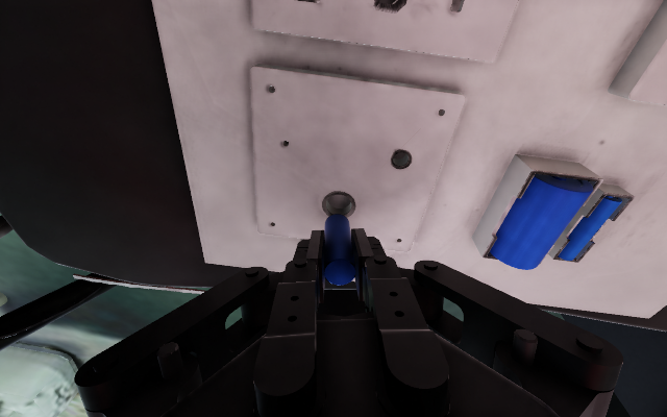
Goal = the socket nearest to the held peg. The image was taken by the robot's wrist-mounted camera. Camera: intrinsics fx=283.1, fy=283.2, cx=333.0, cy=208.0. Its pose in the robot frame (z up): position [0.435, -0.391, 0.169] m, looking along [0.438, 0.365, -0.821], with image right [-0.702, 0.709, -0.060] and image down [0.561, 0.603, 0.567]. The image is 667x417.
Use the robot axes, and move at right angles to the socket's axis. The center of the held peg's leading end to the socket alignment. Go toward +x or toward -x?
-x

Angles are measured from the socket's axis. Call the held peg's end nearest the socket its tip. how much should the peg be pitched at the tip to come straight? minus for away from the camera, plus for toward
+10°

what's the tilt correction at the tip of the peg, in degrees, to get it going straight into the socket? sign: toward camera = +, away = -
+10°

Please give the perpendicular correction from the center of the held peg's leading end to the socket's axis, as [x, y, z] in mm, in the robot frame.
[-5.9, -5.0, 0.0]

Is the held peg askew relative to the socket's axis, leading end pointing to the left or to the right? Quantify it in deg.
4° left

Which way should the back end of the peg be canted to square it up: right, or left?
It should be canted left.

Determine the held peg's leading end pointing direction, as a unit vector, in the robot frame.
[0.17, 0.06, -0.98]

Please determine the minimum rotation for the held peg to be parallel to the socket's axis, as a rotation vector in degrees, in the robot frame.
[-4, 10, 0]

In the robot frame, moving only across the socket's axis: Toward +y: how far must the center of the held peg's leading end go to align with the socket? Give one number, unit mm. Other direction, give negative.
-5.0

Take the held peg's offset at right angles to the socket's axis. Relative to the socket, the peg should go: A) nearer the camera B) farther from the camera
A

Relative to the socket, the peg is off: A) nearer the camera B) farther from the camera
B
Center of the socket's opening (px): (338, 205)
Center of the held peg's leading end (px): (337, 224)
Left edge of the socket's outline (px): (325, 204)
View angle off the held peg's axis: 28°
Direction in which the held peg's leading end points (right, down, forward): [-0.02, -0.42, 0.91]
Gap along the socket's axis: 10.7 mm
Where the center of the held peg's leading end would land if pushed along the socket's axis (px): (337, 214)
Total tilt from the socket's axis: 11°
